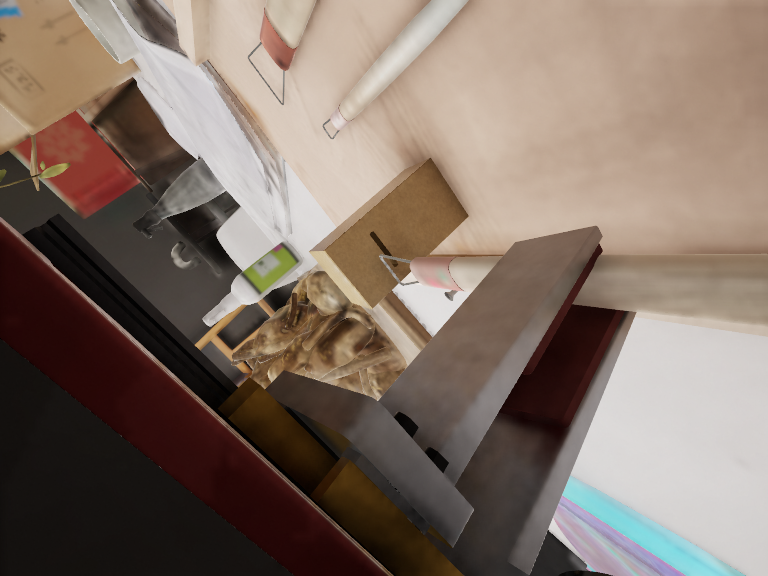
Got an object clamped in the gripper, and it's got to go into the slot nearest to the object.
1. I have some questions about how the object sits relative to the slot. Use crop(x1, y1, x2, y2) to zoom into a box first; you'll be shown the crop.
crop(340, 190, 500, 350)
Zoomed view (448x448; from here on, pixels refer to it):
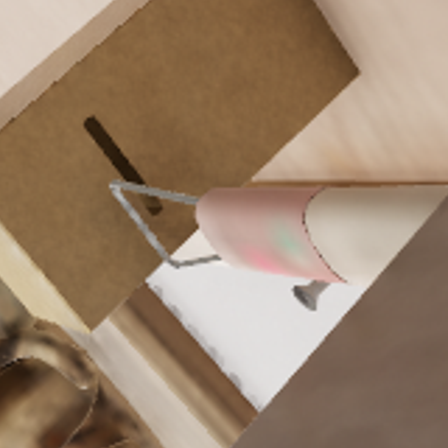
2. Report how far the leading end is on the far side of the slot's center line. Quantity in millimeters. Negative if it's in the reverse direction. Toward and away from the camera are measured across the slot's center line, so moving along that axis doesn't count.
+3
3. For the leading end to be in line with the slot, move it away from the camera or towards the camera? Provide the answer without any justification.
towards
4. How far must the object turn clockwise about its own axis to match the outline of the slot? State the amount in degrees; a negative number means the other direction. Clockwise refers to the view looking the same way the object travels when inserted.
0
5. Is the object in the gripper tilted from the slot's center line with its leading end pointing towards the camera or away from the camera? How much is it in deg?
towards, 1°
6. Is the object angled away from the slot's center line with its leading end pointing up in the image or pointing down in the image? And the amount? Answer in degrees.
0°
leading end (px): (139, 224)
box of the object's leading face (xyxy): [106, 181, 172, 266]
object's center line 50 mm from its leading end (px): (277, 232)
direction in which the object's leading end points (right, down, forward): [-0.41, -0.07, 0.91]
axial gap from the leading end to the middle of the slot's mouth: 2 mm
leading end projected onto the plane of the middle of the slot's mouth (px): (135, 224)
